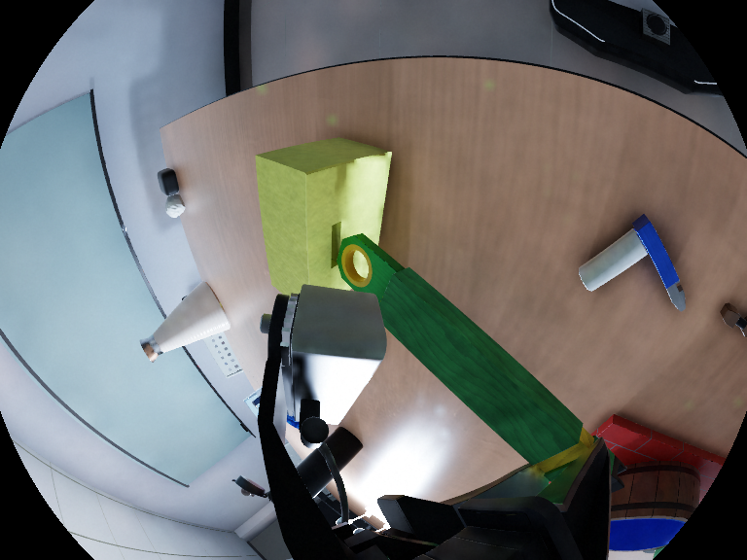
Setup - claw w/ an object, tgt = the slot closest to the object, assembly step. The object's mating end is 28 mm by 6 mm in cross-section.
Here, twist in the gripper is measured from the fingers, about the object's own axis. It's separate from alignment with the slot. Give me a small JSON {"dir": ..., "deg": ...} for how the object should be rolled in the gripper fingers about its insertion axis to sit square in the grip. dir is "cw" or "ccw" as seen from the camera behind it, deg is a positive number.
{"dir": "ccw", "deg": 7}
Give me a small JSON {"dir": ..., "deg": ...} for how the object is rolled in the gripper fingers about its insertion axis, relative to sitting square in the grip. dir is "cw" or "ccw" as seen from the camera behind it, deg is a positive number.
{"dir": "cw", "deg": 7}
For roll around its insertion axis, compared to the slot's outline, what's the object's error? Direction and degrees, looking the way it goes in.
Clockwise 8°
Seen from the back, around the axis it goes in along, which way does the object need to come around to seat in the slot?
Counterclockwise
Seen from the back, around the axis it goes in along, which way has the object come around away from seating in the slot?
Clockwise
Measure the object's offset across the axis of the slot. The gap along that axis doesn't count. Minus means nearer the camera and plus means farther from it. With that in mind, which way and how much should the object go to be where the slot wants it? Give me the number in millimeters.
+3.0 mm
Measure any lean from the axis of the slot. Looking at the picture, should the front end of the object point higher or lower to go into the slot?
lower
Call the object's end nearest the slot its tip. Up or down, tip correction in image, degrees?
Down 10°
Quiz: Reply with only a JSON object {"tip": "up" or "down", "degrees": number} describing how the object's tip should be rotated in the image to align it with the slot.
{"tip": "down", "degrees": 10}
